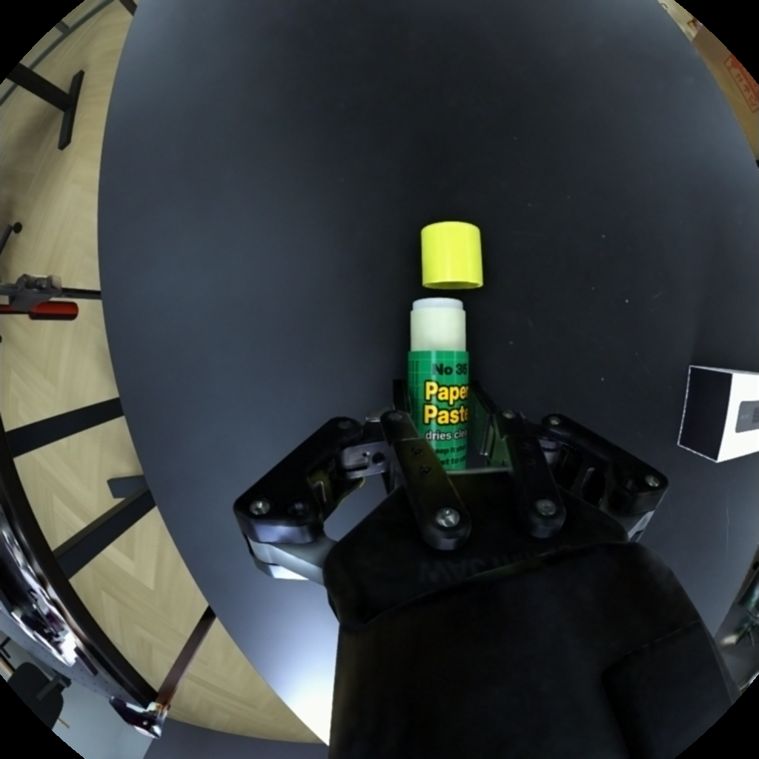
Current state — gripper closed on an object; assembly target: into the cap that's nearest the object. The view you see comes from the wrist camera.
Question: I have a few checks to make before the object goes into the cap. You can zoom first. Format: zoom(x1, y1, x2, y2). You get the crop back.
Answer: zoom(310, 220, 590, 500)
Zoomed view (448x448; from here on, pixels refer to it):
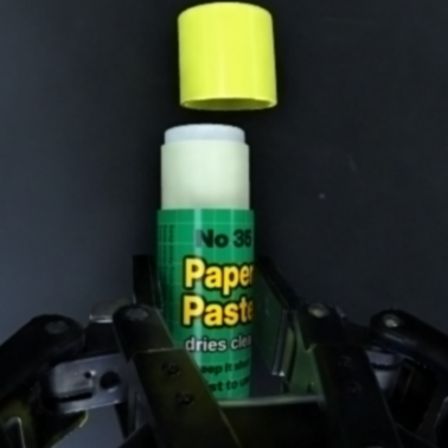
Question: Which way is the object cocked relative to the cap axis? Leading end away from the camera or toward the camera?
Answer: away
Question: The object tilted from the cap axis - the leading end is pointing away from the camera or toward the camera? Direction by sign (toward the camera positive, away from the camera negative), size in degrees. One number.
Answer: -5
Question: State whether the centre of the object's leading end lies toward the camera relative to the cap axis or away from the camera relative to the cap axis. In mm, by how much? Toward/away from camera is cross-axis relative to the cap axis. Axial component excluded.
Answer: Unclear from this view: probably between 12 mm toward and 0 mm. I'd look again from closer, or from another side.
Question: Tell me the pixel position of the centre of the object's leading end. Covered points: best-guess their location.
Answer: (204, 131)
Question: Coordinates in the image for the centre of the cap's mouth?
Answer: (228, 104)
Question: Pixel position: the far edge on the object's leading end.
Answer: (205, 138)
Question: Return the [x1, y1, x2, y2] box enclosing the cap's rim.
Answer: [184, 97, 272, 109]
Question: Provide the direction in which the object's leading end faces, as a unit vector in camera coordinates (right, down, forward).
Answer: [0.00, -1.00, -0.05]
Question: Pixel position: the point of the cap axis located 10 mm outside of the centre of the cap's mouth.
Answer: (229, 135)
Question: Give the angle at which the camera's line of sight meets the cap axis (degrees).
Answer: 82°
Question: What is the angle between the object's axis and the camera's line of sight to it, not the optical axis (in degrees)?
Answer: 79°
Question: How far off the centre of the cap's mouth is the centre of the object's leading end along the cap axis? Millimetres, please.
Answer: 9 mm
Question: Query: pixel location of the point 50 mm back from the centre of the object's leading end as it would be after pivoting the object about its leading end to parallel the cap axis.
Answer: (205, 290)
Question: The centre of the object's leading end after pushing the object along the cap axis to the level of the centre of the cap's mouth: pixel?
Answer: (203, 103)
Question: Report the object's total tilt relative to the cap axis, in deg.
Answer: 5°
